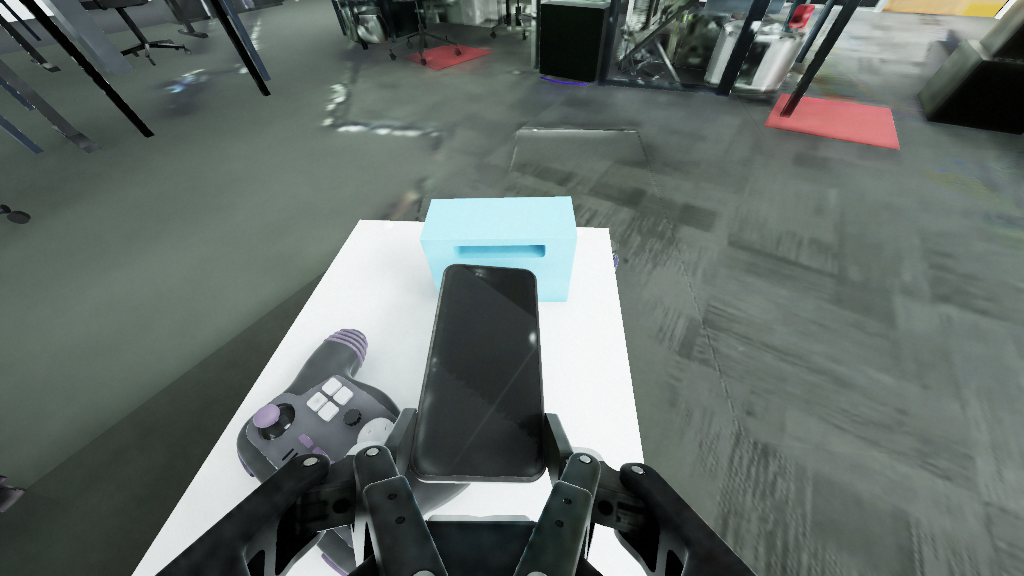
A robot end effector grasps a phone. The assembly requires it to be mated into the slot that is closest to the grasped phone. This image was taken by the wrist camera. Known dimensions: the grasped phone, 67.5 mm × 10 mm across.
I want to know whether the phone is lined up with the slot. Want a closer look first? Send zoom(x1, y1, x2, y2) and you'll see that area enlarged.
zoom(300, 166, 710, 576)
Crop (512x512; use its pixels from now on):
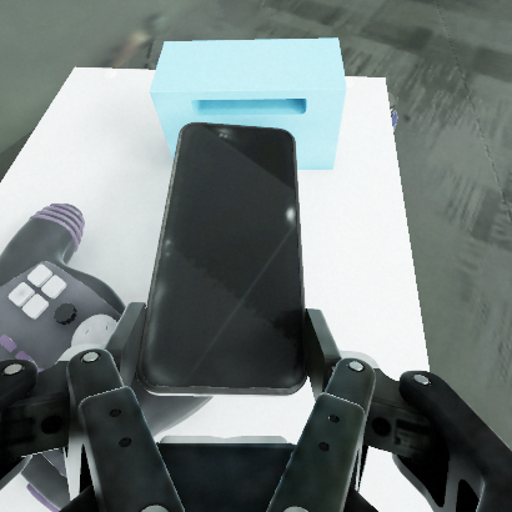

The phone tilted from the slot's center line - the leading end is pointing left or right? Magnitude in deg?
1.0° left

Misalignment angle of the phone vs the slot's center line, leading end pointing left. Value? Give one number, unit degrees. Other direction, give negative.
1.0

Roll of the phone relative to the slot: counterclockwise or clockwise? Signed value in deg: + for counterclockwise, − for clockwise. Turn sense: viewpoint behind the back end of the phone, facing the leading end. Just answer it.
-8.3

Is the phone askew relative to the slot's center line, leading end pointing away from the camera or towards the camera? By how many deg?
1.3° towards

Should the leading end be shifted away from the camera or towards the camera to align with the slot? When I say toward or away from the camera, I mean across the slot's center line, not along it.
towards

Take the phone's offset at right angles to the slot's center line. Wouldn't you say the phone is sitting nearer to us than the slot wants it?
No

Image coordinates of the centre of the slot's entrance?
(249, 107)

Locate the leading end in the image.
(238, 129)

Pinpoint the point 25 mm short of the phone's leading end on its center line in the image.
(236, 162)

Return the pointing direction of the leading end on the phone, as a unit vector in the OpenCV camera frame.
[0.00, -0.78, 0.62]

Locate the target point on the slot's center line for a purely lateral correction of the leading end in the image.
(248, 127)

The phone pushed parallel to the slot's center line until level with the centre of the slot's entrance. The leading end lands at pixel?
(240, 109)
